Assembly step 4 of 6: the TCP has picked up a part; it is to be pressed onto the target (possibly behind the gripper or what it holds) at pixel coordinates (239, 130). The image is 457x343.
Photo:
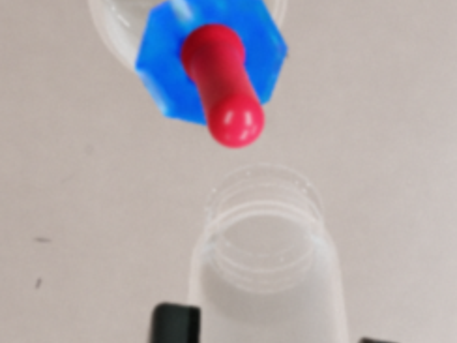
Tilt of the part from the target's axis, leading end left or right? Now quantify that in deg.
Right, 9.0°
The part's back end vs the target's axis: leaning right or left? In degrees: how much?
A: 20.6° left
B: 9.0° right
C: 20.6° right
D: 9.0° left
D
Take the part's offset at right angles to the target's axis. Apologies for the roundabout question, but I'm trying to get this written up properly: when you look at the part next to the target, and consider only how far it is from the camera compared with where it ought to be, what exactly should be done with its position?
Move it closer to the camera
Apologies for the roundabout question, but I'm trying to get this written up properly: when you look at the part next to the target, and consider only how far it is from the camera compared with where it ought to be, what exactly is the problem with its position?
It's too far from the camera
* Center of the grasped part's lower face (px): x=263, y=214
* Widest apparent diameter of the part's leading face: 119 px
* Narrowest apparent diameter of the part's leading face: 102 px
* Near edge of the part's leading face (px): x=246, y=163
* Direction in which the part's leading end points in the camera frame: [0.02, -0.54, 0.84]
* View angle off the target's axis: 27.7°
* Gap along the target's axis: 27.6 mm
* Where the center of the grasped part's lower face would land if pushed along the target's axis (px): x=241, y=149
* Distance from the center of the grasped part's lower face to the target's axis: 4.7 mm
